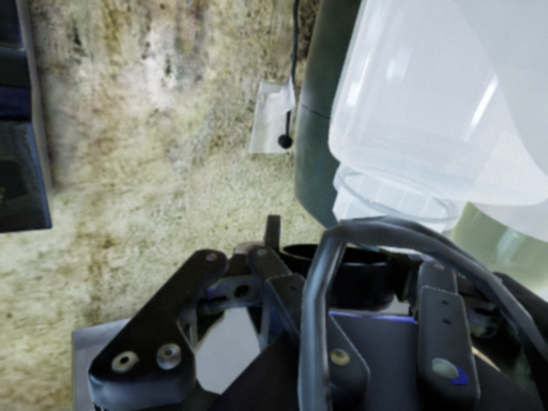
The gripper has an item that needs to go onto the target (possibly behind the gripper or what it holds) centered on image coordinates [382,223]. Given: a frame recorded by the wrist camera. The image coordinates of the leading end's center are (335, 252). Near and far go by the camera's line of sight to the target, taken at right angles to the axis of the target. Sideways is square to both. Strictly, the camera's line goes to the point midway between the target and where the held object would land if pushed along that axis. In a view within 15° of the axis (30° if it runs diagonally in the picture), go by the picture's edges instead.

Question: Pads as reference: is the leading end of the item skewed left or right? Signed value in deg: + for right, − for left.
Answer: 0
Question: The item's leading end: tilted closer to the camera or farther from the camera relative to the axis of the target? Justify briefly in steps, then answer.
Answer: Leading end at (335, 252)
10 mm back along its center line: (333, 273)
If it were straight, that would be at (329, 268)
The difference has a component of 4.3 px closer to the camera
At about 1.2 px/mm, that's 4.3 / 1.2 = 3.6 mm
Its tail end leans asin(3.6 / 10) = 21° that way, so its leading end points farther from the camera
Answer: farther
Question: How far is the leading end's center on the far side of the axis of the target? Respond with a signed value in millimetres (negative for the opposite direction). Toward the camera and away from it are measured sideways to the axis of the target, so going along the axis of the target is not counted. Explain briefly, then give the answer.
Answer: Leading end at (335, 252), target at (382, 223)
Gap along the axis ≈ 15.9 mm
Pushed straight on, it lands at (345, 224)
Its miss has a component of 14.5 px closer to the camera
Scale that way ≈ 0.92 px/mm
Offset = 14.5 / 0.92 = 15.8 mm
Answer: -15.8
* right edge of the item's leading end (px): (396, 259)
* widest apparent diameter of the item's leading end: 119 px
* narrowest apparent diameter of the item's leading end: 18 px
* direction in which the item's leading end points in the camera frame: [0.06, -1.00, -0.02]
